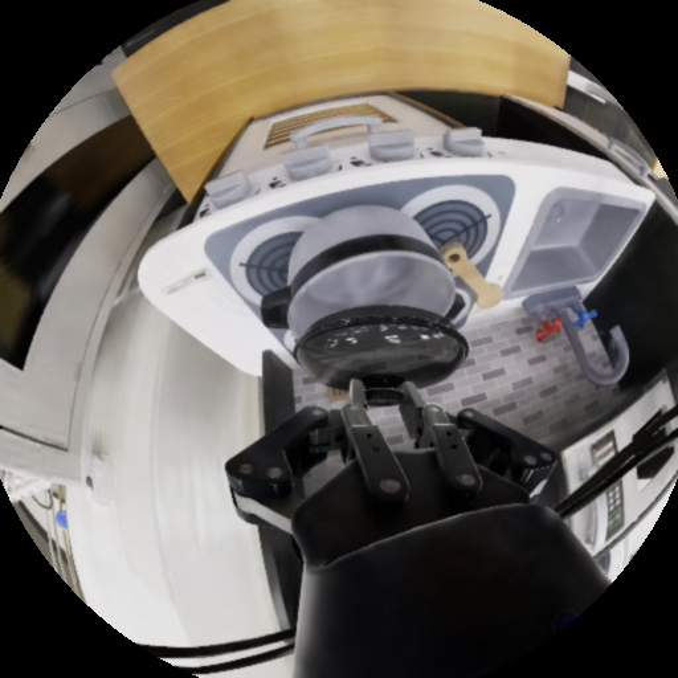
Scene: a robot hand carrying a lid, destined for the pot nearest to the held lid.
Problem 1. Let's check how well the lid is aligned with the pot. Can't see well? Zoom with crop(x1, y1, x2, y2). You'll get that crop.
crop(200, 170, 530, 500)
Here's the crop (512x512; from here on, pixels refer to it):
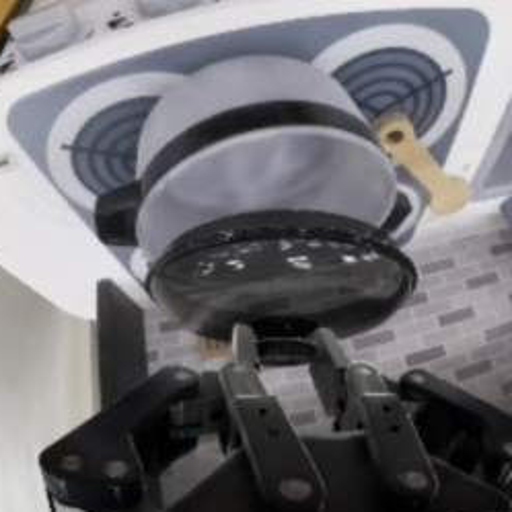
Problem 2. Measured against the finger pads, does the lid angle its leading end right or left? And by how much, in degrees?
0 degrees
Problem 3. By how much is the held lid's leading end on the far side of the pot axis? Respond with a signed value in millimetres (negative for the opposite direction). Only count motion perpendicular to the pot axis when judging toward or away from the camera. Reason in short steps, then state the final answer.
Leading end at (281, 276), pot at (272, 228)
Gap along the axis ≈ 21.9 mm
Pushed straight in, it lands at (271, 235)
Its miss has a component of 7.0 px away from the camera
Scale that way ≈ 1.07 px/mm
Offset = 7.0 / 1.07 = 6.5 mm
Answer: +6.5
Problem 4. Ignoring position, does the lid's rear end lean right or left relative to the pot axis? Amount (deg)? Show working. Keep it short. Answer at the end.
Leading end at (281, 276)
30 mm back along its center line: (281, 340)
If it were straight, that would be at (295, 338)
The difference has a component of 13.9 px left
At about 2.35 px/mm, that's 13.9 / 2.35 = 5.9 mm
Its rear end leans asin(5.9 / 30) = 11° that way, so its leading end points right
Answer: Left, 11 degrees
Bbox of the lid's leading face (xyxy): [159, 208, 401, 314]
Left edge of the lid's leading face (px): (167, 282)
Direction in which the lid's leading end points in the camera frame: [0.05, -0.90, 0.44]
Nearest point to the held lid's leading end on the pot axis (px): (282, 269)
